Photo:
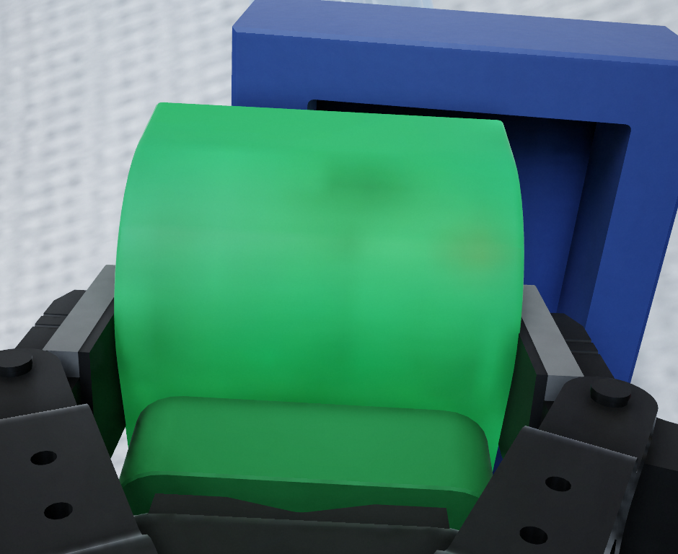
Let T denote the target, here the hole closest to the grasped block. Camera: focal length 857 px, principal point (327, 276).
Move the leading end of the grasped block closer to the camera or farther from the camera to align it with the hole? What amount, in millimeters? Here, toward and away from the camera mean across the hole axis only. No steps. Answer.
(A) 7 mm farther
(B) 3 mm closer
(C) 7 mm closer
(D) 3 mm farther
A

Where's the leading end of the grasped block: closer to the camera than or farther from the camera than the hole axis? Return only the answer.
Closer

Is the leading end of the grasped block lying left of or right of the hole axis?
Left

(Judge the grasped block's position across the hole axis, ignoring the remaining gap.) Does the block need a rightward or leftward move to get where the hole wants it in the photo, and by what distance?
Rightward, 26 mm

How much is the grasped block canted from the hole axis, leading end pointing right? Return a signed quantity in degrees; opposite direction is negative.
-2

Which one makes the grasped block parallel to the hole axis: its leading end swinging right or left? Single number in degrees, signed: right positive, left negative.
2

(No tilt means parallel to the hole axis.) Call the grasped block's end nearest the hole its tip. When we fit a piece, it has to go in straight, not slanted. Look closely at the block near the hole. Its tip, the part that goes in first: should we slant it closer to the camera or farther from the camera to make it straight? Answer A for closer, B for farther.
B

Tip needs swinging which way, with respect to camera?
Away from the camera.

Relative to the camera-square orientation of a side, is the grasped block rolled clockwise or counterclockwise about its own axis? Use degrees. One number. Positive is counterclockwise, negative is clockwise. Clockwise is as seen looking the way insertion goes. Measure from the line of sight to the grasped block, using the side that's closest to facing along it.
1

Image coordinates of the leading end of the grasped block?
(323, 256)

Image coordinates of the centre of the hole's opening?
(448, 256)

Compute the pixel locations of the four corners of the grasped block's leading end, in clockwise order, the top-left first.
(155, 101), (504, 120), (459, 381), (176, 366)

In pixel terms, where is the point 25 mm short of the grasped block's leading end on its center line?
(317, 336)

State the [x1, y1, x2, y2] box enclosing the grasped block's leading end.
[155, 101, 504, 381]

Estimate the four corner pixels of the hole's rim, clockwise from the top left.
(307, 98), (632, 124), (570, 392), (294, 367)

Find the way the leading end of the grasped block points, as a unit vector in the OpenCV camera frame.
[0.03, -0.57, 0.82]

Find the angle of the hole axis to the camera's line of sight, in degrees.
26

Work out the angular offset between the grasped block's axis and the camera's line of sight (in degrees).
34

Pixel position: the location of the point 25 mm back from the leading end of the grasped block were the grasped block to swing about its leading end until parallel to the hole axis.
(311, 320)

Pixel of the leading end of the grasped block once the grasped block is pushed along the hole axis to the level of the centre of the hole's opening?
(328, 226)
